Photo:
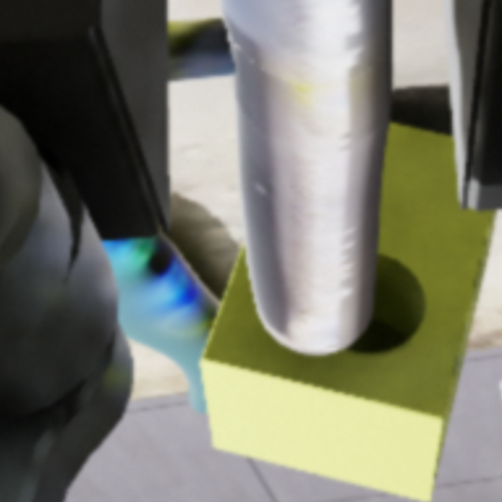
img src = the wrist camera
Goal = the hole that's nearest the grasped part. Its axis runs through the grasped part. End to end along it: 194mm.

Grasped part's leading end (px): (315,300)
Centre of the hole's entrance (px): (366,300)
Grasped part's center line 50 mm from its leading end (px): (308,166)
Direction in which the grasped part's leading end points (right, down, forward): [-0.04, 0.48, 0.88]
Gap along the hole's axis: 17 mm
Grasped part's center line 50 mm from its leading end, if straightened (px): (313,113)
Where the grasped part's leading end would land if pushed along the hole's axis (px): (316,350)
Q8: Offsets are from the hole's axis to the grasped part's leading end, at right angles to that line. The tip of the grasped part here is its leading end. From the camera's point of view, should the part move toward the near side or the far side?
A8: Toward the far side.
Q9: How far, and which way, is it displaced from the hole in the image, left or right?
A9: 8 mm left
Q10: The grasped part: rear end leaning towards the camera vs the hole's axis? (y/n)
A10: Yes
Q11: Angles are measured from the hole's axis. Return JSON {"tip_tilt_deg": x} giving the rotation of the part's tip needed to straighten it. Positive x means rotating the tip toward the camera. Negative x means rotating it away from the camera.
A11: {"tip_tilt_deg": 9}
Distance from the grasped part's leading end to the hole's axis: 12 mm
